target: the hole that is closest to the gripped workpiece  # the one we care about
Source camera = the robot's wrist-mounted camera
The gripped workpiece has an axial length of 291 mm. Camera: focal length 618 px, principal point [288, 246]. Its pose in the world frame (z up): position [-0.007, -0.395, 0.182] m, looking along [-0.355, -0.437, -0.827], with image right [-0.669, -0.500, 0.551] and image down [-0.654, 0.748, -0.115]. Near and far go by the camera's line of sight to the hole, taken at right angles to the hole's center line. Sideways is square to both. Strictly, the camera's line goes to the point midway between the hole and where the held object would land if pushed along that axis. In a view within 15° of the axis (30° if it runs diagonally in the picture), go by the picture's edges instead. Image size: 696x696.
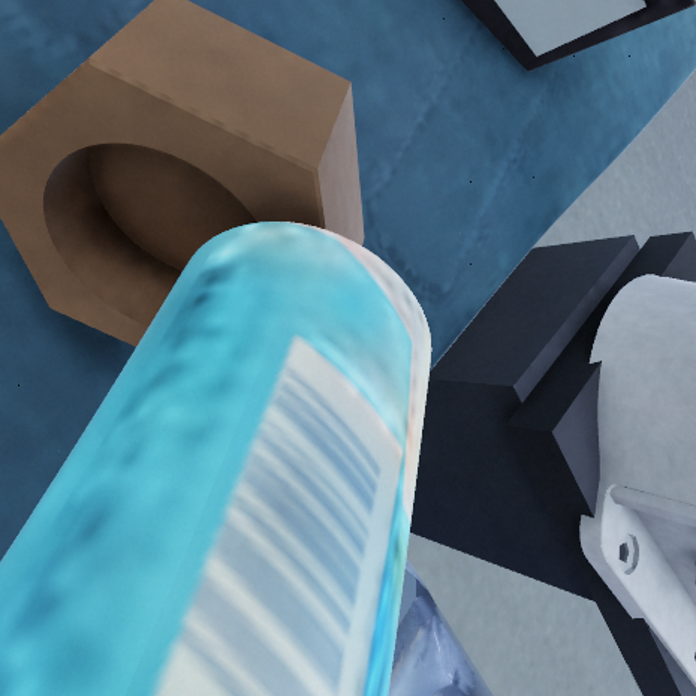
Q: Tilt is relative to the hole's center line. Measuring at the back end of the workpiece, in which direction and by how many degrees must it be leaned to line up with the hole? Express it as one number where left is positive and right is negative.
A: -3.0°
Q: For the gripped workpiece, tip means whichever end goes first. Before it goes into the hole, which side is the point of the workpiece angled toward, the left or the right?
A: It's angled toward the right.
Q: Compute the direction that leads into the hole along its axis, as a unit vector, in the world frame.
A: [0.00, -0.92, -0.39]
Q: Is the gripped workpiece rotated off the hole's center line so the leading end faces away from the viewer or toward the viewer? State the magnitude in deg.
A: 4.0° away
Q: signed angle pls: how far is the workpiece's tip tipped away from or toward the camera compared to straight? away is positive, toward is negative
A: +4.0°
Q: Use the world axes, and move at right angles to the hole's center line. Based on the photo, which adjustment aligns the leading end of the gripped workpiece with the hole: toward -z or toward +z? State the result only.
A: -z
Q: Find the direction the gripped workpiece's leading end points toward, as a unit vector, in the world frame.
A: [-0.08, -0.90, -0.42]
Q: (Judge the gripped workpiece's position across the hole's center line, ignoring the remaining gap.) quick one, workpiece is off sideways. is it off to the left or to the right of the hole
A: to the right
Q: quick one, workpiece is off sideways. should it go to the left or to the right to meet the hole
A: to the left
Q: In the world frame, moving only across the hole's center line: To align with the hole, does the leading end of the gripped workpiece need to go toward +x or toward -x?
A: +x
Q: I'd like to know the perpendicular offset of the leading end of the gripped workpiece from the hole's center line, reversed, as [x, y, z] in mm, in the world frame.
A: [22.8, 8.9, -21.2]
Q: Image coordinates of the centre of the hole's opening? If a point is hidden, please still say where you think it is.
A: [158, 252]
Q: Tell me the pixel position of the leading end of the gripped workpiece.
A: [304, 324]
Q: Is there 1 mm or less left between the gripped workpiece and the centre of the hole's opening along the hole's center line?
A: no
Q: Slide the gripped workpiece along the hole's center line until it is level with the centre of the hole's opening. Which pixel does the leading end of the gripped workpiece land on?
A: [317, 283]
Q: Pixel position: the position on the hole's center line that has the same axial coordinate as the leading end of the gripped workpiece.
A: [135, 289]
